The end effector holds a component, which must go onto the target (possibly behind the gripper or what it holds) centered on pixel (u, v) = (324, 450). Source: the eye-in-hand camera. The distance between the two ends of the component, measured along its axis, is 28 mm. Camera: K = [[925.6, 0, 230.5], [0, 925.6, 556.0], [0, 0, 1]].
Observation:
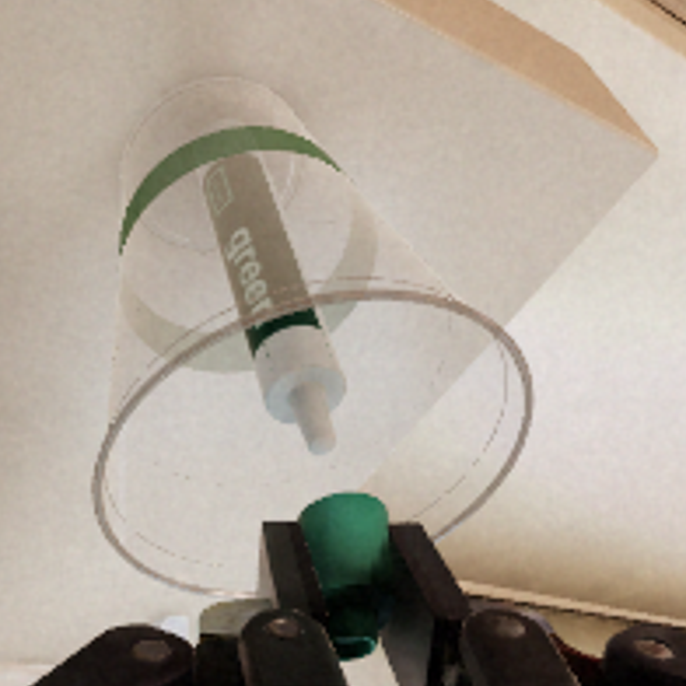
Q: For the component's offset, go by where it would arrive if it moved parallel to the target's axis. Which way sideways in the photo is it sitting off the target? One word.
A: left
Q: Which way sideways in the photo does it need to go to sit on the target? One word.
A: right
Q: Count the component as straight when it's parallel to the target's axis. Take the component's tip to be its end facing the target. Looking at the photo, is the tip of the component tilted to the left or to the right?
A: To the right.
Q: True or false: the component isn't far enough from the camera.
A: True
